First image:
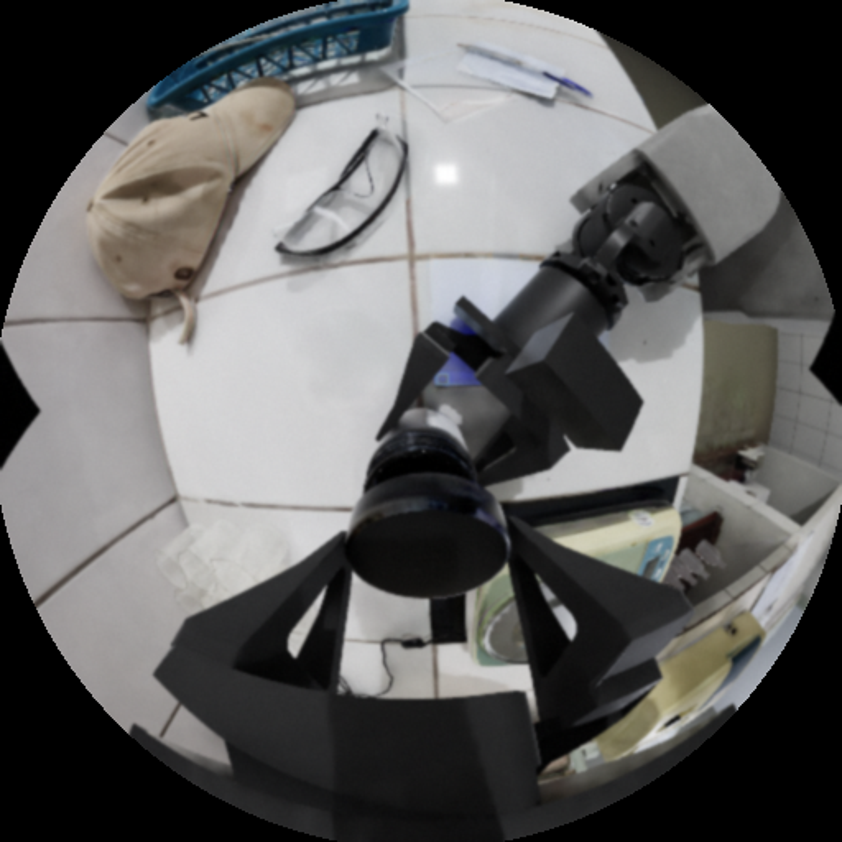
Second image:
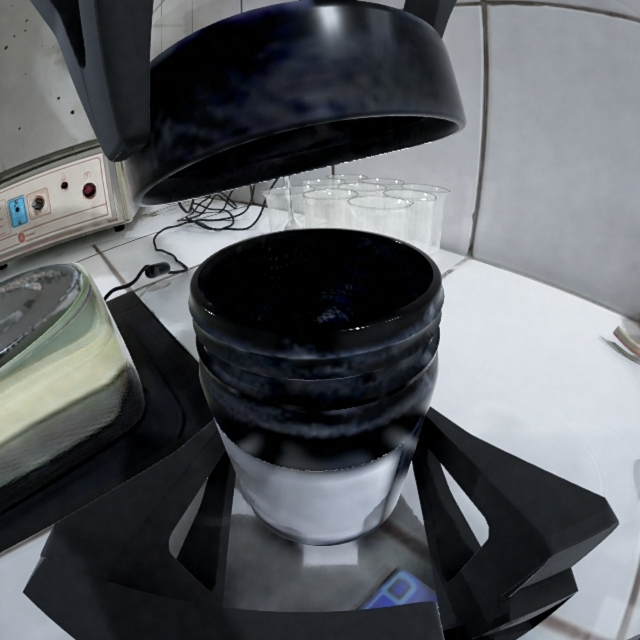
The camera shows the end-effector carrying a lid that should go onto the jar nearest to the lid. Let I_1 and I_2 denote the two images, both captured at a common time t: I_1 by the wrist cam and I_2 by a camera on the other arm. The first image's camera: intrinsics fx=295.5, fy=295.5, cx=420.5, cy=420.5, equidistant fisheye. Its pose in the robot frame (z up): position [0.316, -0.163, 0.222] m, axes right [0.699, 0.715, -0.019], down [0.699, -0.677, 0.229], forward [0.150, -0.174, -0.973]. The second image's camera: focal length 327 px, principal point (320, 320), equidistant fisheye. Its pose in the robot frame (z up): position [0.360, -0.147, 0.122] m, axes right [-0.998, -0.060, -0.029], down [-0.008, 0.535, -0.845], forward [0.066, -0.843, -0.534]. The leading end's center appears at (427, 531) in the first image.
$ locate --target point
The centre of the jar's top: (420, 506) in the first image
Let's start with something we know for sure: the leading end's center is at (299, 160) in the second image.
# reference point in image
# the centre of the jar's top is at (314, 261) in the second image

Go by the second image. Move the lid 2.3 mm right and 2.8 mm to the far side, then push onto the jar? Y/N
No. Swing the lid's back end 10.8° right and 10.9° to the near side, pivoting on its leading end. Then make that move, and slide it straight on.
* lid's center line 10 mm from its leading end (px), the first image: (428, 550)
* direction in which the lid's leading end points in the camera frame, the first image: [-0.01, -0.48, 0.88]
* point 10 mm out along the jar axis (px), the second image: (312, 219)
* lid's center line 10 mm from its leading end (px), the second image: (287, 115)
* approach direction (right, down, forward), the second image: [0.03, 0.84, 0.53]
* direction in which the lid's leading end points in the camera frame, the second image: [0.22, 0.90, 0.36]
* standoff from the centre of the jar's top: 23.1 mm
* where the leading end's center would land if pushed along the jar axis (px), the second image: (304, 266)
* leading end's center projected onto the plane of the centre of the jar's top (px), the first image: (427, 504)
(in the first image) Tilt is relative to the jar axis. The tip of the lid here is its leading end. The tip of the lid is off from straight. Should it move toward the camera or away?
away
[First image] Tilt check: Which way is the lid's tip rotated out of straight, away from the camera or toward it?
The tip is rotated 15.2° toward the camera.
